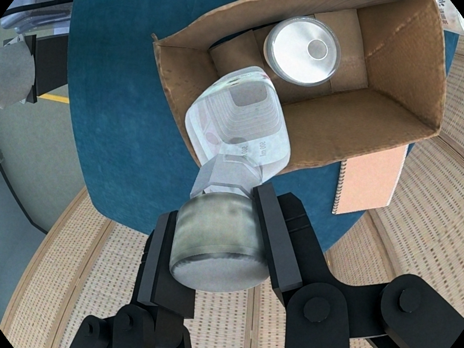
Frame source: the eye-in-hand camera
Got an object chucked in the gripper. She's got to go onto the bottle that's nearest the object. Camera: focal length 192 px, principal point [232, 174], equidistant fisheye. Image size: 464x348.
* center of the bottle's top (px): [223, 209]
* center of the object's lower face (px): [220, 224]
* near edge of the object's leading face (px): [226, 191]
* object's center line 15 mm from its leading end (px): [221, 260]
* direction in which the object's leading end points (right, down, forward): [-0.05, -0.59, 0.80]
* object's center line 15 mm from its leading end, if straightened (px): [214, 260]
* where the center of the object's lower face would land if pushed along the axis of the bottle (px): [222, 216]

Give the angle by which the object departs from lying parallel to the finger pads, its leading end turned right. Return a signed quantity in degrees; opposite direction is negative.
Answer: 0

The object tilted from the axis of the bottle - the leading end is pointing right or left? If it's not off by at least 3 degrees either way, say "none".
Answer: left

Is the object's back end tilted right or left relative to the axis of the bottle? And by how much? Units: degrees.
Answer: 8 degrees right

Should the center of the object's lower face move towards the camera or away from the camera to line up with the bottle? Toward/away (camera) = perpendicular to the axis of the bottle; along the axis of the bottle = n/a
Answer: towards

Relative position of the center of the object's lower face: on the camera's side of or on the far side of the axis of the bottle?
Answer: far side
